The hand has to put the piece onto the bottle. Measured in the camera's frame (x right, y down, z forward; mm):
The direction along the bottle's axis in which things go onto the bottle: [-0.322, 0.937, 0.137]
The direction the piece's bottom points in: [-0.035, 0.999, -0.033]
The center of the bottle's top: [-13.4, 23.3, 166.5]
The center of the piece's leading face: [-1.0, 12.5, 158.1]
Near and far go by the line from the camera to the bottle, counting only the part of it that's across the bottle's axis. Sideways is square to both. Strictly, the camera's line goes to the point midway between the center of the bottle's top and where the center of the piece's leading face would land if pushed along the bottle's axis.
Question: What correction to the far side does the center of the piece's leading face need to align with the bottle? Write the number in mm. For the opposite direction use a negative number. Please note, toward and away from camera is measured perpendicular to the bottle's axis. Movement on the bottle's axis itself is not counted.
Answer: 6.5
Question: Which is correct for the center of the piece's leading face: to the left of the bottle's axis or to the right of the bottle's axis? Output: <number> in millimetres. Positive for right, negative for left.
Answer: 8.1
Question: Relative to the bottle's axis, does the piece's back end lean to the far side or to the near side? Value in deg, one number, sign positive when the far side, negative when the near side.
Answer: 10
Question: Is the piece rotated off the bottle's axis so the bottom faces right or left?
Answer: Right
